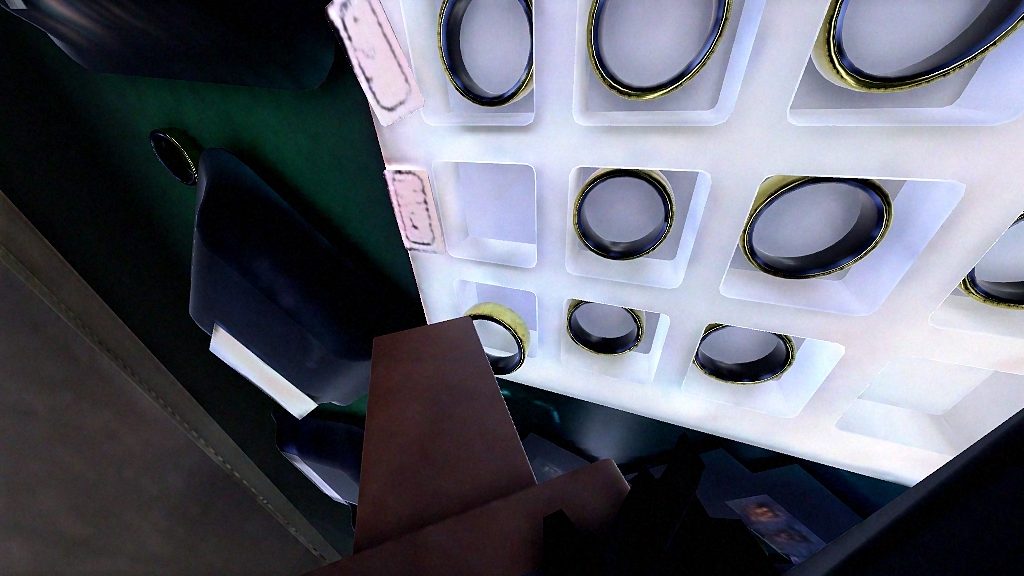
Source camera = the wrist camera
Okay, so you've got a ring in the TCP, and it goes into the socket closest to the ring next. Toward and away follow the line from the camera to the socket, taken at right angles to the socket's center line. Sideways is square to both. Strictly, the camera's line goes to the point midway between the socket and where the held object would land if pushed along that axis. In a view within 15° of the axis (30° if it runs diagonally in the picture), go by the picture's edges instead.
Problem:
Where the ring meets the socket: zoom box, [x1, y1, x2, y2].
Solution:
[400, 240, 550, 390]
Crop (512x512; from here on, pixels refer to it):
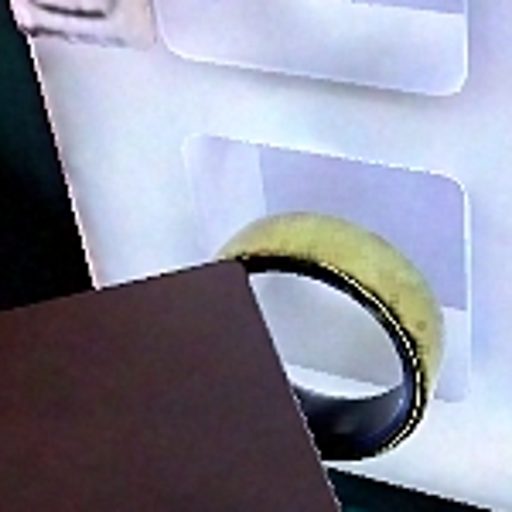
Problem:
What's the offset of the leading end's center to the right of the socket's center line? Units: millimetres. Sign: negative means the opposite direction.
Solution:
1.9
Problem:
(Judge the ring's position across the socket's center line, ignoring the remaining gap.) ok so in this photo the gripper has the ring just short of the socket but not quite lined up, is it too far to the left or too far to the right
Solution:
too far to the right
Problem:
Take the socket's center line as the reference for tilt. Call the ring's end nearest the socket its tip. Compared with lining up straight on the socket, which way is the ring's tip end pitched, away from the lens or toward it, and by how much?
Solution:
Away from the lens, 6°
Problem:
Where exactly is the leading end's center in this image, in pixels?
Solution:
x=327, y=315
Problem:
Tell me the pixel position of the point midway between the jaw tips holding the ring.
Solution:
x=104, y=393
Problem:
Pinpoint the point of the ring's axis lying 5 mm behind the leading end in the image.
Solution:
x=307, y=349
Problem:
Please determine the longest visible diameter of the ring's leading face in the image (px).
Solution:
252
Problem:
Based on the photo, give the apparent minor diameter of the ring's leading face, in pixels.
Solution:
185
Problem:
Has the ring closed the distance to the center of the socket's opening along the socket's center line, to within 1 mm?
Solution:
No
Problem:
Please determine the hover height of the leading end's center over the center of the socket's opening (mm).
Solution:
4.3
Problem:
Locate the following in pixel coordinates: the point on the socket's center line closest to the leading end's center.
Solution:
x=311, y=301
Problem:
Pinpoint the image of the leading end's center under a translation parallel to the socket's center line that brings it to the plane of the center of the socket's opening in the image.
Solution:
x=344, y=286
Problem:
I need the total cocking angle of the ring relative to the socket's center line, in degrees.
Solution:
6
